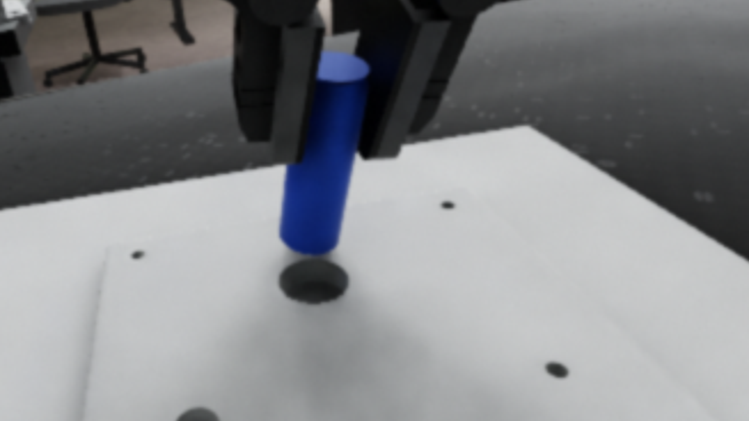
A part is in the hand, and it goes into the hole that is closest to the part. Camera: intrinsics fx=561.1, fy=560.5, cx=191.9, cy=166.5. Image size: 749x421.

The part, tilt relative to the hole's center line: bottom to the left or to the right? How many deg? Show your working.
Bottom at (308, 235)
30 mm back along its center line: (322, 140)
If it were straight, that would be at (301, 132)
The difference has a component of 20.8 px to the right
At about 4.3 px/mm, that's 20.8 / 4.3 = 4.8 mm
Its rear end leans asin(4.8 / 30) = 9° that way, so its bottom points to the left
Final answer: left, 9°
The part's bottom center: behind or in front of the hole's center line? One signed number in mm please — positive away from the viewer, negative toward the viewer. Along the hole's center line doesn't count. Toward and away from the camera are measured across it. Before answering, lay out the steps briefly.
Bottom at (308, 235), hole at (313, 279)
Gap along the axis ≈ 5.7 mm
Pushed straight in, it lands at (309, 253)
Its miss has a component of 26.9 px away from the viewer
Scale that way ≈ 2.35 px/mm
Offset = 26.9 / 2.35 = 11.4 mm
Final answer: 11.4
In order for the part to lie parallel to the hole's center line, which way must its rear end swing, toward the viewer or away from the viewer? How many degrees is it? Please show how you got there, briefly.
If it were straight, the part would be seen about 56° from end-on
It's seen about 48° from end-on
Its rear end leans 56 - 48 = 8° toward the viewer, so its bottom points away from the viewer
Final answer: away, 8°
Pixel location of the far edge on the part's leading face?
(307, 216)
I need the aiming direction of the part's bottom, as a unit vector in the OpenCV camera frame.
[0.01, 0.81, 0.58]
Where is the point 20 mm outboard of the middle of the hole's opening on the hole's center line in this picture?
(308, 212)
